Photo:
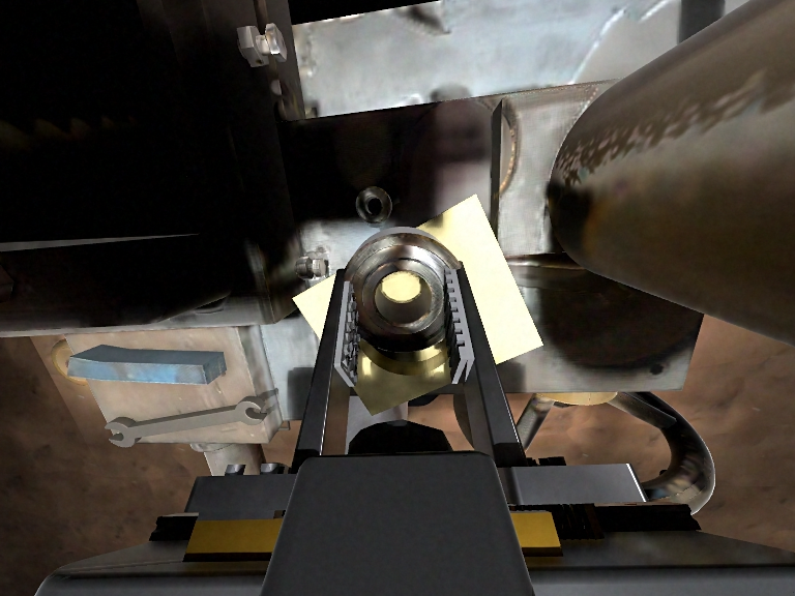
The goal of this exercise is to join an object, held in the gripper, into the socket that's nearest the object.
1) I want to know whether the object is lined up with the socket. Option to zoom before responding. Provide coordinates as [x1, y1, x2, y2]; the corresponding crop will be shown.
[250, 90, 620, 460]
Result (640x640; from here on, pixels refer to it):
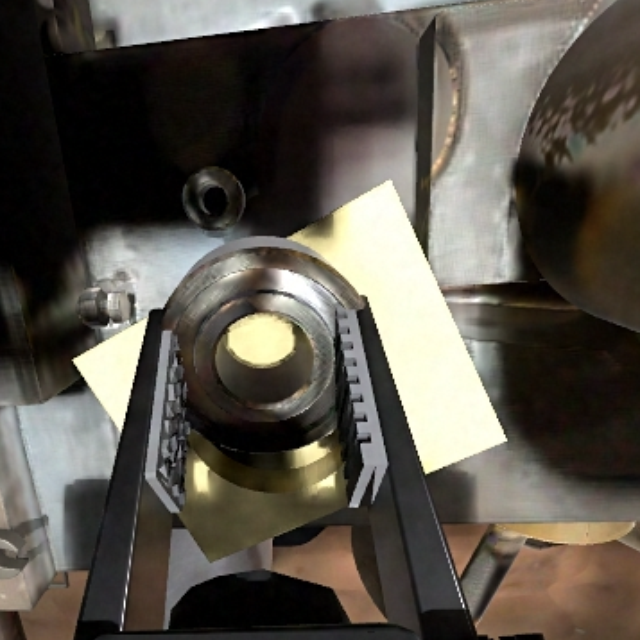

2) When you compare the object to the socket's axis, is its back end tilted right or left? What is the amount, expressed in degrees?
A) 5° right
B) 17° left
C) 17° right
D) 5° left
A

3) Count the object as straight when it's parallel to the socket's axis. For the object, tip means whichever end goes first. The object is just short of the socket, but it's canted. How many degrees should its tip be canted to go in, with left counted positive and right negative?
-5°

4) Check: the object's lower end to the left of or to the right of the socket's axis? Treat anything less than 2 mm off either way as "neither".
left

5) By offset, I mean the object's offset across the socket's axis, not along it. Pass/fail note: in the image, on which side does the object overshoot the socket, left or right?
Left

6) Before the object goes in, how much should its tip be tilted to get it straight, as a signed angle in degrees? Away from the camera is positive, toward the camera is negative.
+5°

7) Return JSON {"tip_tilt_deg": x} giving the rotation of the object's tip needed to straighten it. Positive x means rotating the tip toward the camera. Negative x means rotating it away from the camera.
{"tip_tilt_deg": -5}

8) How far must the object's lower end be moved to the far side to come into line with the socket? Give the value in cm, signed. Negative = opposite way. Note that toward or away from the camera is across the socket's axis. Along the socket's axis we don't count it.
2.47
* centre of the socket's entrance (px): (271, 412)
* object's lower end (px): (262, 331)
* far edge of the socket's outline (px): (258, 491)
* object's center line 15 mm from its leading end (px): (263, 350)
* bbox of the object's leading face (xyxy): [170, 235, 355, 412]
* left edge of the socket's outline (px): (180, 398)
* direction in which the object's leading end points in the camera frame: [-0.01, -0.37, 0.93]
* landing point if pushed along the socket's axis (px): (263, 328)
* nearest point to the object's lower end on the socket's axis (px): (271, 417)
